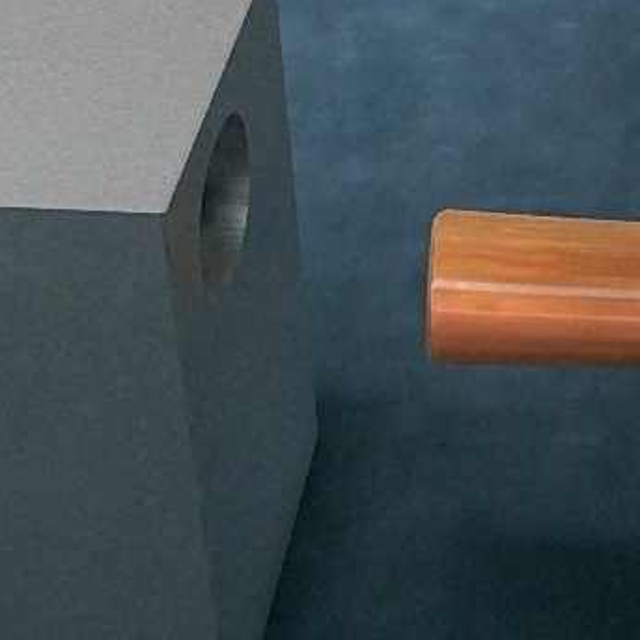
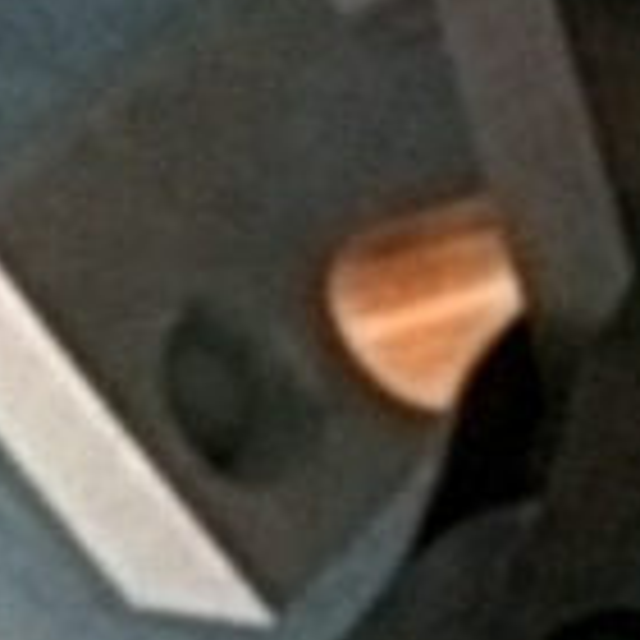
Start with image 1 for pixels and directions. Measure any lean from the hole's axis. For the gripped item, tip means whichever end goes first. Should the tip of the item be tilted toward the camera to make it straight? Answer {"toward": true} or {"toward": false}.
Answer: {"toward": false}
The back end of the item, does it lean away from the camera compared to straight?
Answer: Yes
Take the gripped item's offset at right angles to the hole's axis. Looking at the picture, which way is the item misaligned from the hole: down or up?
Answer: Down
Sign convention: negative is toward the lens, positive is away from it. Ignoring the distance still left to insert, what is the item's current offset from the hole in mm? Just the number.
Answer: 9
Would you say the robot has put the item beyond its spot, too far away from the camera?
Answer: Yes
